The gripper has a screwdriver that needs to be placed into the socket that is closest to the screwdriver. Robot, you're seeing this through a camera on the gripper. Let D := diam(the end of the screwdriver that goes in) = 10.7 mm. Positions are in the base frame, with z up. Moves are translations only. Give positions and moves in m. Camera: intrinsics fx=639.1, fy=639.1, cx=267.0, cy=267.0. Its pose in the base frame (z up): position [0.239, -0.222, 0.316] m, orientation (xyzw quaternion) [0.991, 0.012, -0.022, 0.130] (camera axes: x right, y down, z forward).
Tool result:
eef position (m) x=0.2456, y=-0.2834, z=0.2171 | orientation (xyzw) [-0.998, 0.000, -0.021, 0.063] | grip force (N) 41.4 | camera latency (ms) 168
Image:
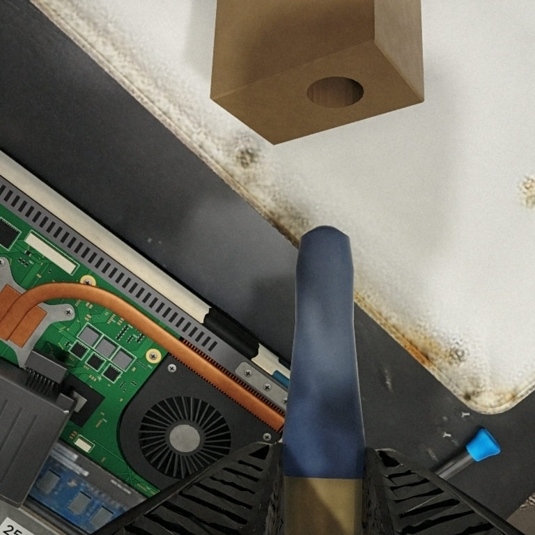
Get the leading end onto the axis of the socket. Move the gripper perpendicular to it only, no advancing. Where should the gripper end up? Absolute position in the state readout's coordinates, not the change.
x=0.2475, y=-0.2854, z=0.2139
